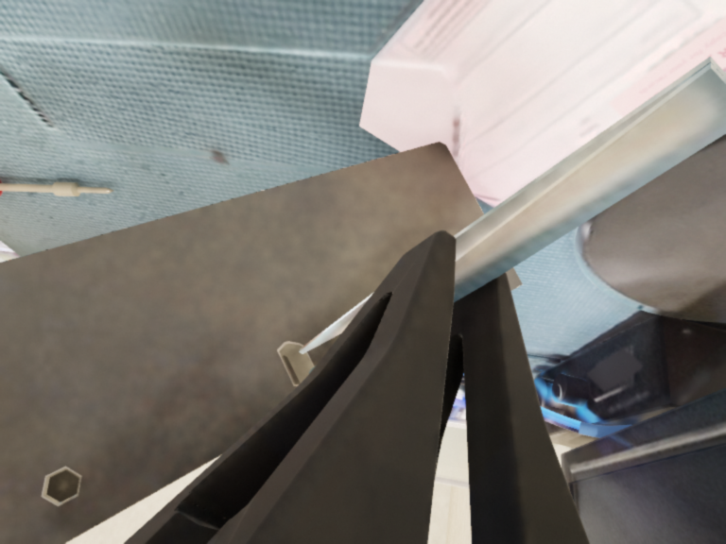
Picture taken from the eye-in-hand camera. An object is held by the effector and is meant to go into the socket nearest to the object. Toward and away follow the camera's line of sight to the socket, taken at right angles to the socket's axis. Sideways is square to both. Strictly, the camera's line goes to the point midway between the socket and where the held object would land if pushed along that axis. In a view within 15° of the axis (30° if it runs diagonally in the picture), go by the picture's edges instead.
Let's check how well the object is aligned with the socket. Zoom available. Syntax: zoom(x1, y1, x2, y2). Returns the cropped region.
zoom(250, 310, 350, 410)
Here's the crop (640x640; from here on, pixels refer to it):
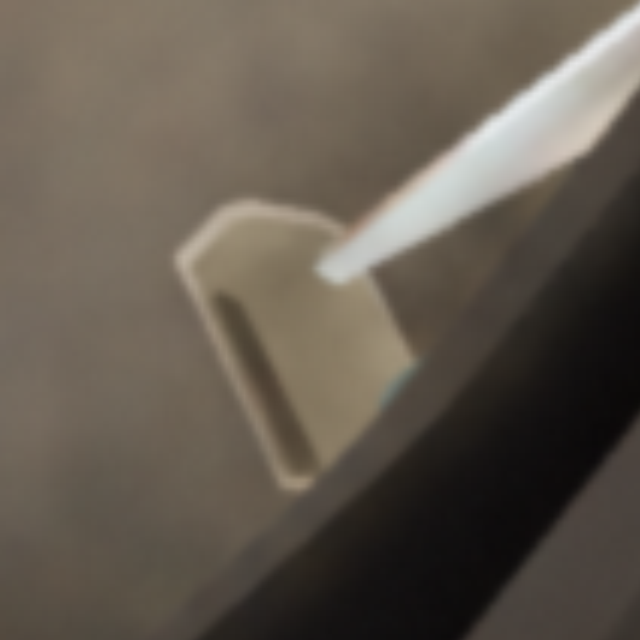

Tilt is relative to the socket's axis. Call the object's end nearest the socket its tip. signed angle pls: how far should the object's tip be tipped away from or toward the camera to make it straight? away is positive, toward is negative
+3°

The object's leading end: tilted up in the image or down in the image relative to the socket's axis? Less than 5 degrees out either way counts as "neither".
neither

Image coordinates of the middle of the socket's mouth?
(315, 355)

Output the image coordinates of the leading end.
(360, 335)

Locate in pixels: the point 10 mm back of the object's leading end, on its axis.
(443, 282)

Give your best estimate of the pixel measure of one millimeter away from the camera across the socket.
18.8

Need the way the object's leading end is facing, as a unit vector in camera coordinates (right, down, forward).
[-0.47, 0.39, 0.79]

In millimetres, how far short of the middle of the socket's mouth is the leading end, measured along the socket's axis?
5.3 mm

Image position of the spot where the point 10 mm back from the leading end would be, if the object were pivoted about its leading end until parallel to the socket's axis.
(438, 294)

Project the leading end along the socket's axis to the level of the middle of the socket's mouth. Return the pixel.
(322, 355)
